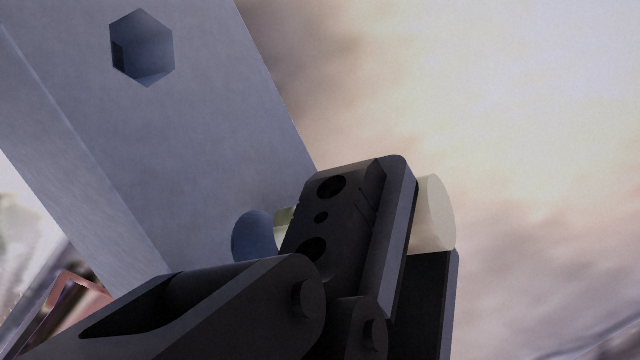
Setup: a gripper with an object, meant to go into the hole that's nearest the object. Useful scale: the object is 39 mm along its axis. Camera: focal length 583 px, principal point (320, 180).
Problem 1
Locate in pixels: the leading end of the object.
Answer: (290, 237)
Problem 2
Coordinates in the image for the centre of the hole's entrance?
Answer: (260, 247)
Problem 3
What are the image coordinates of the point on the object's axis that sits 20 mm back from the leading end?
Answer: (363, 225)
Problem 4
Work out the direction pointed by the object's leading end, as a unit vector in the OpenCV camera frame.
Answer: [-0.86, 0.18, 0.48]
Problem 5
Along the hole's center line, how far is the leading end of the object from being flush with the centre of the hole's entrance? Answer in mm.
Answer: 11.0 mm
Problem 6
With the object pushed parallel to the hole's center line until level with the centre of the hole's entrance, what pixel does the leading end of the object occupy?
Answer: (261, 234)
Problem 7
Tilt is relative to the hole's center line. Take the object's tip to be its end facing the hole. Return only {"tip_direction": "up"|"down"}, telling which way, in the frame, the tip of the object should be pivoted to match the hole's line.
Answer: {"tip_direction": "up"}
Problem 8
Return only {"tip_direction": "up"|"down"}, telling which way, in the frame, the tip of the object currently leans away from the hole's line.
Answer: {"tip_direction": "down"}
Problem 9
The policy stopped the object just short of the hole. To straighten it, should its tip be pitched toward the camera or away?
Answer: Its tip should be pitched away from the camera.
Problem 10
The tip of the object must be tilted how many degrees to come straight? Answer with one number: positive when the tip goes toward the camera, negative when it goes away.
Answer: -13.2°
